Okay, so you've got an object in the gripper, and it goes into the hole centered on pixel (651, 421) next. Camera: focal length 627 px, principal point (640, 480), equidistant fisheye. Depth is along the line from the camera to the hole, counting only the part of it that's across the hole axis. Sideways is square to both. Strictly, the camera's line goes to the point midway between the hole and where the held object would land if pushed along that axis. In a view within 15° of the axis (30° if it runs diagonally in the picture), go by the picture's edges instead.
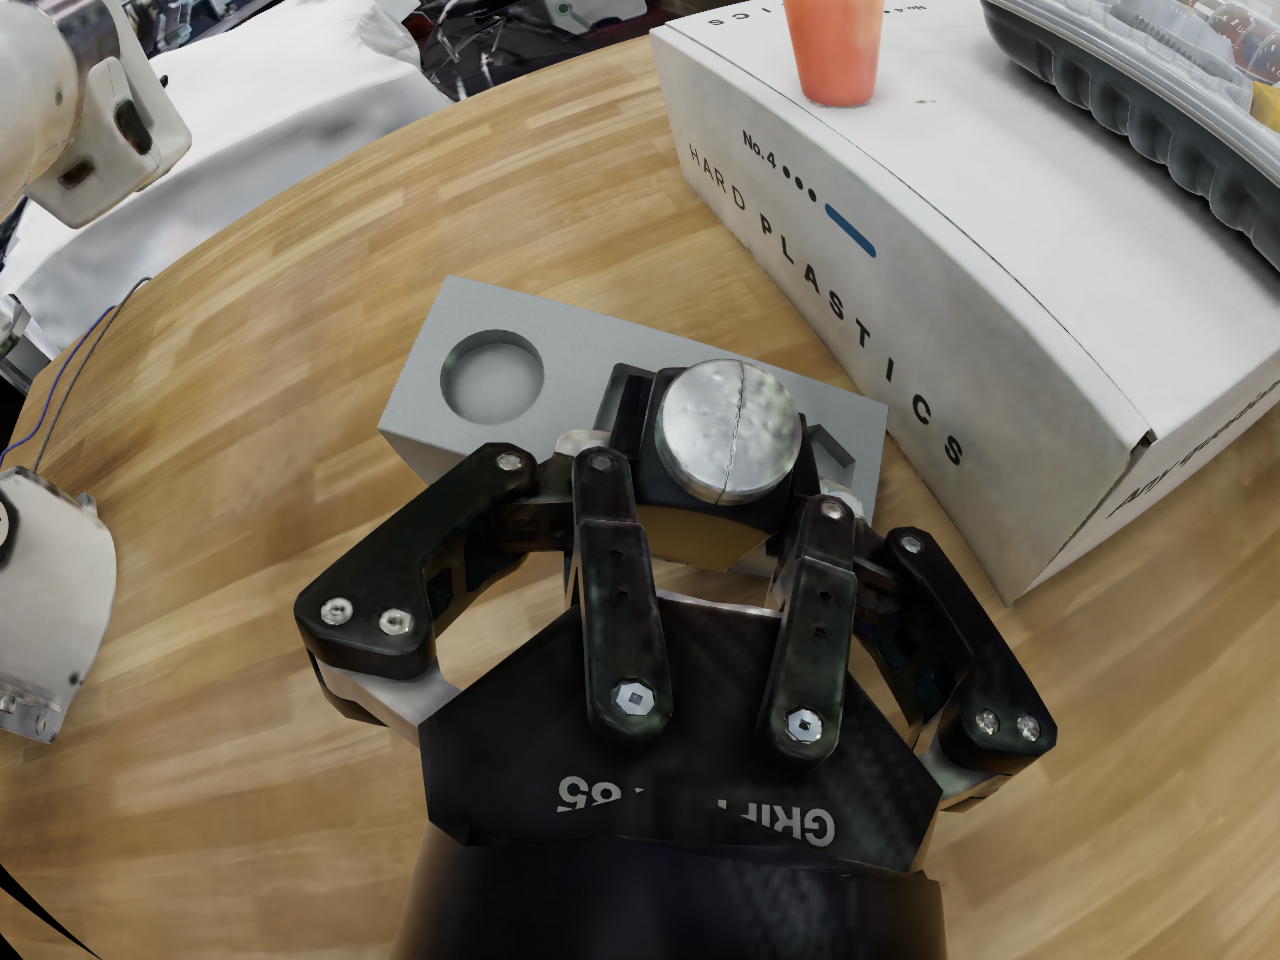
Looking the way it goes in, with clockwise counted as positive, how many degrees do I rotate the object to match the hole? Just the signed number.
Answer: +4
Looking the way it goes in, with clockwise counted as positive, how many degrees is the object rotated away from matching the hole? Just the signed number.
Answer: -4
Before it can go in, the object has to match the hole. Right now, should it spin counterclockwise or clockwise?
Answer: clockwise
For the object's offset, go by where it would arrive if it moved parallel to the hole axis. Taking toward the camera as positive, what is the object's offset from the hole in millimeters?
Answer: 25 mm
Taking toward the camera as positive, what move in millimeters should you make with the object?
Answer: -25 mm
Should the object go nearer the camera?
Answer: No
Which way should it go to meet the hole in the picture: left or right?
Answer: Left
